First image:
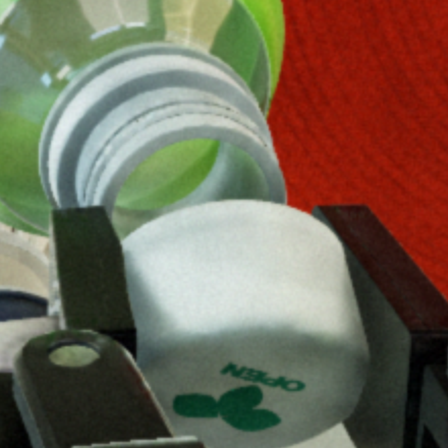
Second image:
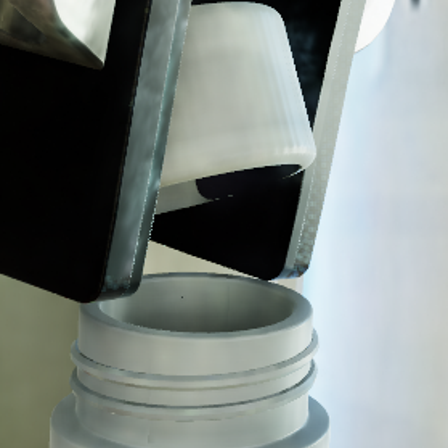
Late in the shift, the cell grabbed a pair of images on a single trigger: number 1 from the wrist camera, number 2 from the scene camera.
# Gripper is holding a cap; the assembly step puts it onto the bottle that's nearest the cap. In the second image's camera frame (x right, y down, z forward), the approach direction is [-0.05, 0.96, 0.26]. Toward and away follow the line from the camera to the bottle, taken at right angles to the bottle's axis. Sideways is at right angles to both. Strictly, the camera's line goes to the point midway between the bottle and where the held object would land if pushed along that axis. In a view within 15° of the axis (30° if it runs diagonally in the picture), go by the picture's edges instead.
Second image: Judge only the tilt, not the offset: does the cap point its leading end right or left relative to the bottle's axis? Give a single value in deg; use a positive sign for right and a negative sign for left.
15
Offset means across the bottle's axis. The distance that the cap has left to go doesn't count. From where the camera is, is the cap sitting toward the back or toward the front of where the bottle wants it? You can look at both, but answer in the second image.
back
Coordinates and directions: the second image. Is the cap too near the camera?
No
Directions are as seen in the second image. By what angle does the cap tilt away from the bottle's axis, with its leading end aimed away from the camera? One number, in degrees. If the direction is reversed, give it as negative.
-19
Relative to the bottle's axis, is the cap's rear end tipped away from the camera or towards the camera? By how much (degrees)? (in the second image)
away, 19 degrees
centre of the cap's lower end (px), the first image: (220, 272)
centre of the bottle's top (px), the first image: (192, 214)
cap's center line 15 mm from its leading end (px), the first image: (239, 380)
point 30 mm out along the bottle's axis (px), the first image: (271, 342)
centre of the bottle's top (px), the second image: (197, 302)
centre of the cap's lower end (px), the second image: (183, 195)
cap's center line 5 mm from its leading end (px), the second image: (172, 150)
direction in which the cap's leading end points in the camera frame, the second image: [0.24, 0.97, -0.04]
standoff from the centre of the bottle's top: 11.5 mm
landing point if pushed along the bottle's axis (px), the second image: (180, 299)
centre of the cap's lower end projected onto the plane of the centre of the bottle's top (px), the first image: (193, 228)
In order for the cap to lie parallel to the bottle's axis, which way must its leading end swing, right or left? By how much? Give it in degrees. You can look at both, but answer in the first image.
left, 17 degrees
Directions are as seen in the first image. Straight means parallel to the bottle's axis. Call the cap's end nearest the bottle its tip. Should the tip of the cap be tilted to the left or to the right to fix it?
The tip should be tilted to the left.
